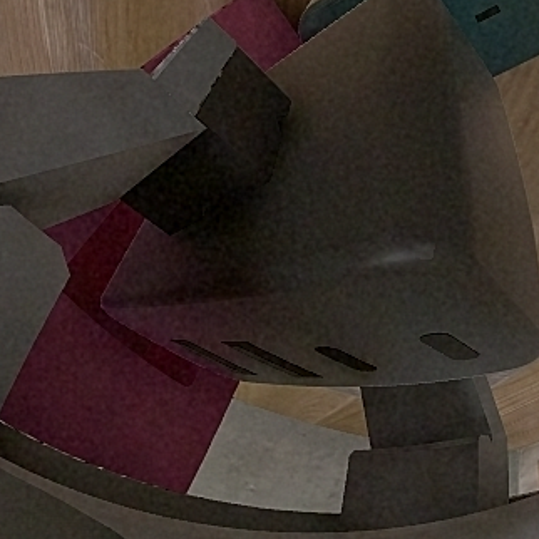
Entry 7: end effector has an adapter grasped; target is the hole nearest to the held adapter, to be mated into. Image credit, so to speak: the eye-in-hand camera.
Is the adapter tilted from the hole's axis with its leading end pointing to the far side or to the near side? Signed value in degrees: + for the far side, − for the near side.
5

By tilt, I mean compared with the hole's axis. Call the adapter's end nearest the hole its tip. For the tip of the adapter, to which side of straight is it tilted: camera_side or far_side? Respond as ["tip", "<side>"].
["tip", "far_side"]

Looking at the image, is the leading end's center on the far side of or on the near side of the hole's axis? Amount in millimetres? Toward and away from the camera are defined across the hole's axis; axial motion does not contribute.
near side, 0.2 mm

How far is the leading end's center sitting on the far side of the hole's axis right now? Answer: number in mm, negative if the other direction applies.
-0.2

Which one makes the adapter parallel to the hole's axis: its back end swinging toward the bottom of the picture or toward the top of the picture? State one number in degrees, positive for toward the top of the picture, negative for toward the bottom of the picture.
-4

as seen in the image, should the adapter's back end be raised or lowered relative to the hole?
it should be lowered.

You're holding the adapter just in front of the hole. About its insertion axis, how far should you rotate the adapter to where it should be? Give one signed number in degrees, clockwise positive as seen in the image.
+7°

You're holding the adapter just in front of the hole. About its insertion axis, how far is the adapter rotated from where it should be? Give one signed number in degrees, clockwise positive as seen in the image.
-7°
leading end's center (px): (210, 246)
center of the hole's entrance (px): (184, 250)
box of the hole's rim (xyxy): [52, 124, 270, 390]
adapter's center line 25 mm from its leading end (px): (309, 213)
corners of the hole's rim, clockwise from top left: (187, 124), (270, 224), (188, 390), (52, 283)
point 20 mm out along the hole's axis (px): (256, 236)
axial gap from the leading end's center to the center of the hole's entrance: 8.3 mm
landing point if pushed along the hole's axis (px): (183, 251)
